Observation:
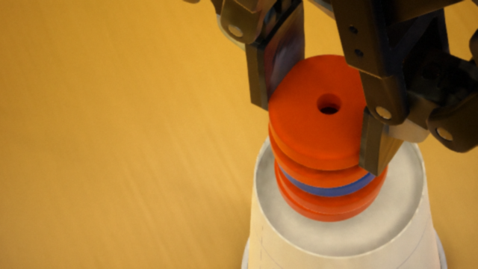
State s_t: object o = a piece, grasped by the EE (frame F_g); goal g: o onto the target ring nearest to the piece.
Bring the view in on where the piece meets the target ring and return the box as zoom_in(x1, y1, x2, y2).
zoom_in(210, 0, 450, 240)
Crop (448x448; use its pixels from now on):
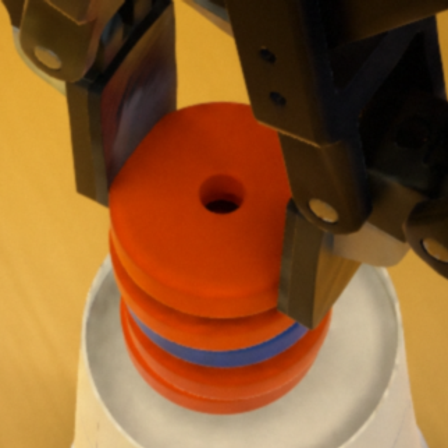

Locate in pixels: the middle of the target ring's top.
(218, 230)

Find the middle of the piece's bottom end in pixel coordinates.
(221, 223)

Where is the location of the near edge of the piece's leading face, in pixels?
(227, 321)

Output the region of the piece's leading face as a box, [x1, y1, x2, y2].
[111, 129, 332, 321]

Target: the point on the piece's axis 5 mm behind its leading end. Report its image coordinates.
(221, 208)

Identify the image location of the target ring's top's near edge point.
(224, 331)

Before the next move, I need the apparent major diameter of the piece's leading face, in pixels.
222 px

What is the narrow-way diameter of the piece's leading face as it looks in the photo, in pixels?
192 px

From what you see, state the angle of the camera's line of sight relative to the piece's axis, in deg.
29.7°

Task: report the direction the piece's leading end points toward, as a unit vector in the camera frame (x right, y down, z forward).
[0.06, 0.48, 0.87]

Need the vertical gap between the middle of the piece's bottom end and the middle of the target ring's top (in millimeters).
3 mm

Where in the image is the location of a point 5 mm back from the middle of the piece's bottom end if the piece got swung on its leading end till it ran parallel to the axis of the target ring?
(220, 210)

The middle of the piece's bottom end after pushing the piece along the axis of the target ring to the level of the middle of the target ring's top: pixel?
(221, 230)

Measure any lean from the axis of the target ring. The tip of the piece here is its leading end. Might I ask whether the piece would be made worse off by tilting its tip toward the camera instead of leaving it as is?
Yes

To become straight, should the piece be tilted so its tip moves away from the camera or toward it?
It should be tilted so its tip moves away from the camera.

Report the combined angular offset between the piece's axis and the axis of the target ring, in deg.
4.4°
